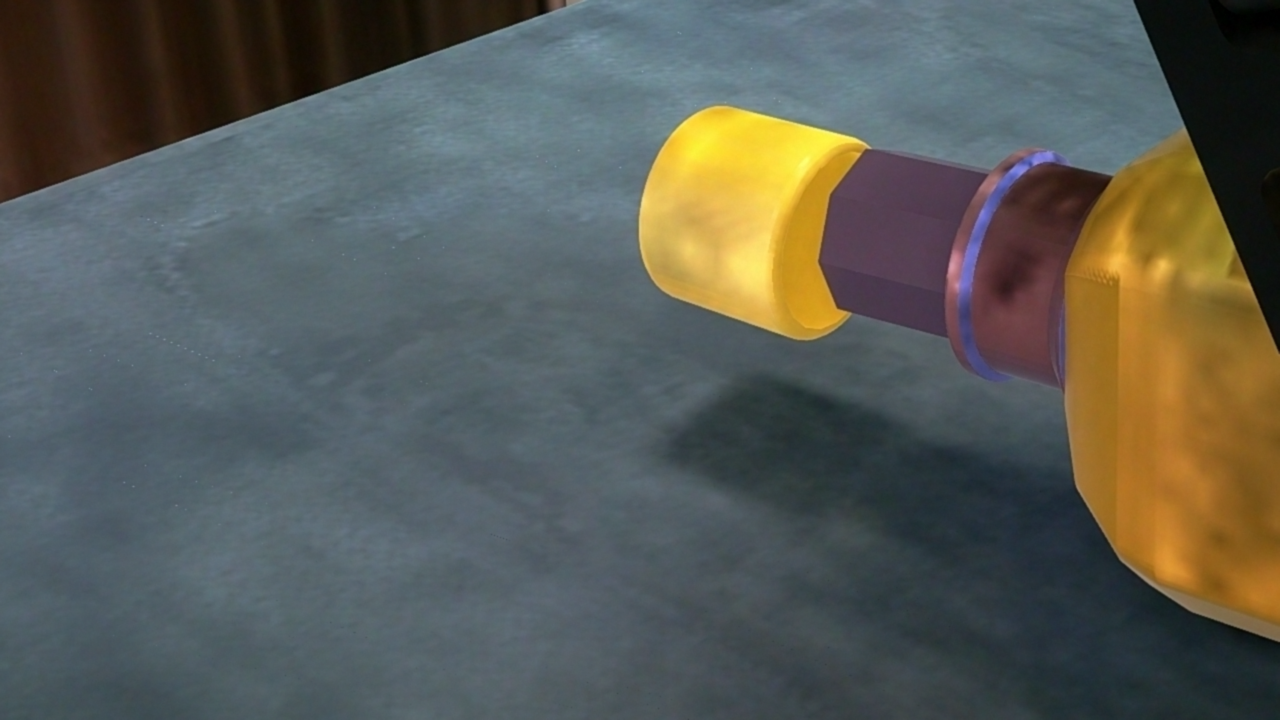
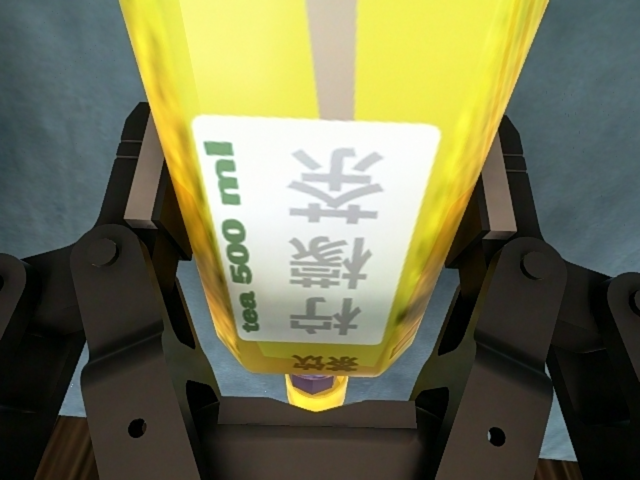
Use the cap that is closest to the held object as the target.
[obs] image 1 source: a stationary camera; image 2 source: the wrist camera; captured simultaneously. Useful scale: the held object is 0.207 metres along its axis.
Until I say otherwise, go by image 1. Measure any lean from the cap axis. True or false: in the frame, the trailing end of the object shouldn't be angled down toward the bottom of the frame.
False

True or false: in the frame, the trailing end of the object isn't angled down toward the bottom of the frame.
True

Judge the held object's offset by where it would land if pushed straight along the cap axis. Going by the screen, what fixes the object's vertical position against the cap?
Bring it lower

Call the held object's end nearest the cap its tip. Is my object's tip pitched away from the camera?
Yes.

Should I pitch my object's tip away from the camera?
No.

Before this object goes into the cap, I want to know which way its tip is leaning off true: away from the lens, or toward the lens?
Away from the lens
